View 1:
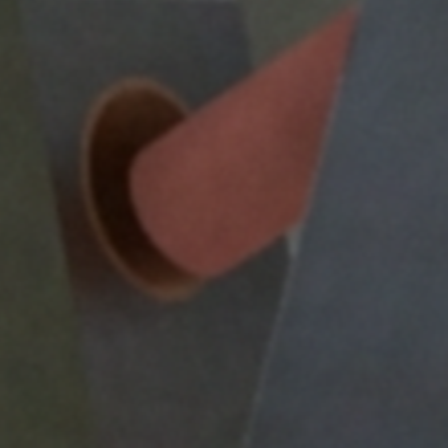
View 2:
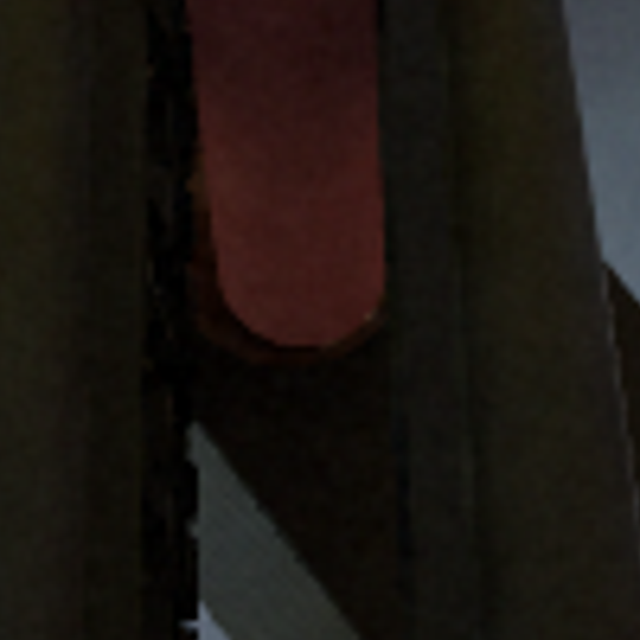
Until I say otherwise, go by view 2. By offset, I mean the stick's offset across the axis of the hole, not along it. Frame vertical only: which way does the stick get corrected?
Toward the top

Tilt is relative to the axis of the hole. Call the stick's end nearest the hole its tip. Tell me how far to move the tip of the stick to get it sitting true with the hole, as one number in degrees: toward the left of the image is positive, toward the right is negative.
11°

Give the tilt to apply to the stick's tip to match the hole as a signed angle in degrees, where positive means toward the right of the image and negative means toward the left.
-11°

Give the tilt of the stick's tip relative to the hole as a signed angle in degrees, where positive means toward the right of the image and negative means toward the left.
+11°

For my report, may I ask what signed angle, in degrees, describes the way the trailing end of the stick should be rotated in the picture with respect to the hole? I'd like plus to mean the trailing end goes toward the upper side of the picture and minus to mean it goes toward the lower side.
-11°

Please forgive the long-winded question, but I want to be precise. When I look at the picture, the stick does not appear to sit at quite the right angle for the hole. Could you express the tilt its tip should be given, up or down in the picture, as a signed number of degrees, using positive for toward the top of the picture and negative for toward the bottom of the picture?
+11°

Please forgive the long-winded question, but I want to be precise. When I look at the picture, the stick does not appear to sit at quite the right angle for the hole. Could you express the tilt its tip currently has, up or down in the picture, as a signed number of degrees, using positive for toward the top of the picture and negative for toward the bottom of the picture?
-11°
